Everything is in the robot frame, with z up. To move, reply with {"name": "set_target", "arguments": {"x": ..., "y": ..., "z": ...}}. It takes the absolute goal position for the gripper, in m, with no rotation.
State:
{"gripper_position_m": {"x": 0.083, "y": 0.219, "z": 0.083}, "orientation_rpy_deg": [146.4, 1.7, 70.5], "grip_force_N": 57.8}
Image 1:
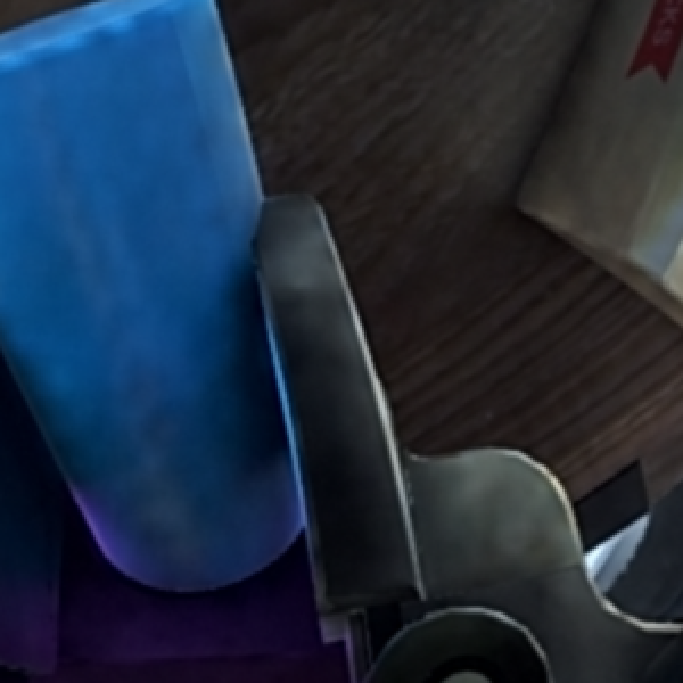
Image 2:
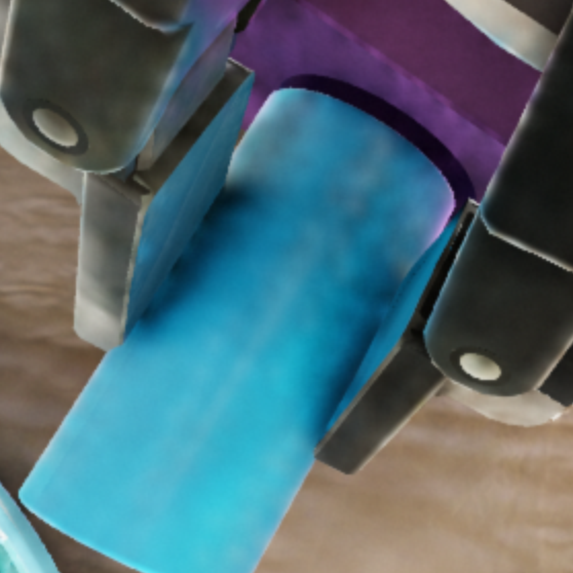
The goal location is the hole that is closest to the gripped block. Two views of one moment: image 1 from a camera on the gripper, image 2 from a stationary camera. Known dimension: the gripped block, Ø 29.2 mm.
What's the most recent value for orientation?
[146.4, 1.7, 70.5]
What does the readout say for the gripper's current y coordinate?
0.219
